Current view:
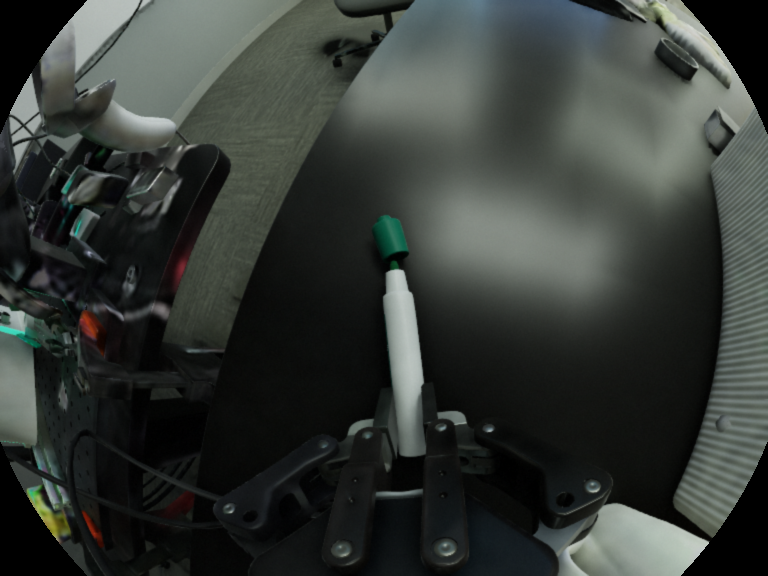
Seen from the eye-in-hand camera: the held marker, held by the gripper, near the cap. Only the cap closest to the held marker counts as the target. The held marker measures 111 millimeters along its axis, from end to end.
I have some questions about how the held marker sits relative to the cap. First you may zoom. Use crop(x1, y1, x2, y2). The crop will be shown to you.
crop(320, 200, 440, 320)
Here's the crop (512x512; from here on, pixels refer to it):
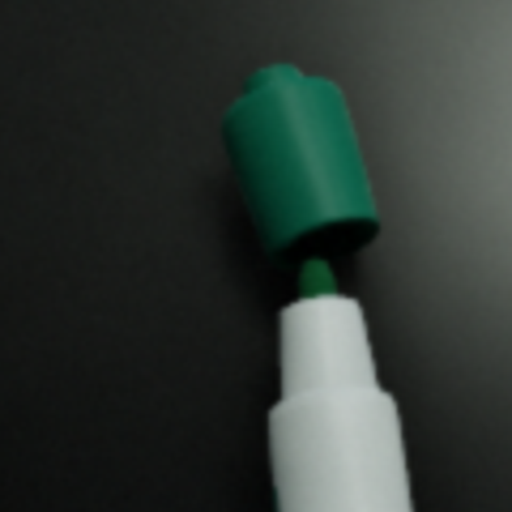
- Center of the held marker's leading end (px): (314,262)
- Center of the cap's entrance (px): (325,245)
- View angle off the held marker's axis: 68.7°
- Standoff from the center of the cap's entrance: 2.6 mm
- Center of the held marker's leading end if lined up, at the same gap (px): (330,262)
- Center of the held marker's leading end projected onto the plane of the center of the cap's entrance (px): (309,246)
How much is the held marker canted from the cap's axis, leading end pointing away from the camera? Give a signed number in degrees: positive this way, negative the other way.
1.7
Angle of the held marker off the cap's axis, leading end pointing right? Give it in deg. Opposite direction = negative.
9.2
